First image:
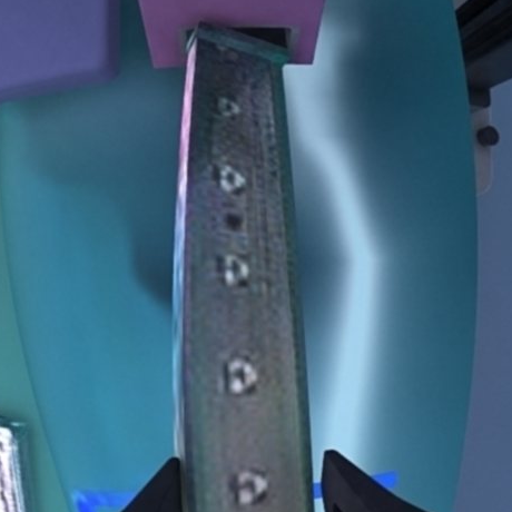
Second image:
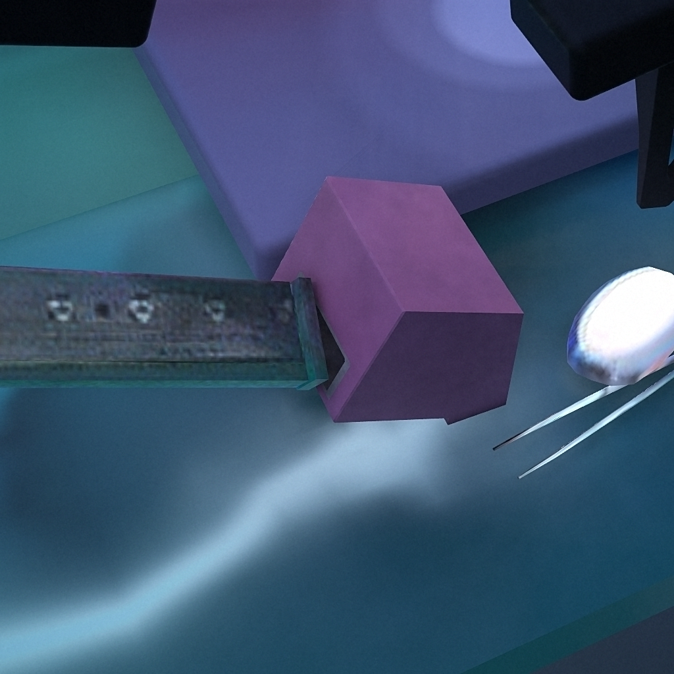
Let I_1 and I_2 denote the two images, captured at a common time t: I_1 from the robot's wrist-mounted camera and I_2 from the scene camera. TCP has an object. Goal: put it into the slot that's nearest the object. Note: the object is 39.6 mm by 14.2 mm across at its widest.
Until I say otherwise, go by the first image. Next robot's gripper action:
Roll the object 24° counterclockwise, as seen from its rear end. Then slide it straight in.
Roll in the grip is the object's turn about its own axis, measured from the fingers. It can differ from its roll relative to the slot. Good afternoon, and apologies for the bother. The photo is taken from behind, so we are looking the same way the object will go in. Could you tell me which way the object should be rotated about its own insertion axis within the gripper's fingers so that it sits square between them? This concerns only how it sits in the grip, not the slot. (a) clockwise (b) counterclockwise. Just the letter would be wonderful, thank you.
b
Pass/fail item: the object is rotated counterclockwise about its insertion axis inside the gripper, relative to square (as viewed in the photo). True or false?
False
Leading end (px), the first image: (238, 45)
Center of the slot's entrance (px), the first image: (238, 42)
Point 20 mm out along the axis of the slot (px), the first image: (238, 74)
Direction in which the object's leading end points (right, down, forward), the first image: [-0.05, -0.95, 0.29]
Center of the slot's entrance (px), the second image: (314, 333)
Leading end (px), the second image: (310, 333)
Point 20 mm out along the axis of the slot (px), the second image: (268, 333)
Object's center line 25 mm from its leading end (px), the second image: (253, 332)
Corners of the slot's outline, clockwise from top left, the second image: (302, 278), (345, 360), (326, 390), (285, 309)
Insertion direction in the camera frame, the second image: [0.83, 0.00, 0.56]
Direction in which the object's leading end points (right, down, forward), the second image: [0.81, 0.02, 0.58]
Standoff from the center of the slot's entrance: 2.1 mm
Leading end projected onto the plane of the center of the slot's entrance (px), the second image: (314, 333)
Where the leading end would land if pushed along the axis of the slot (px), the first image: (238, 42)
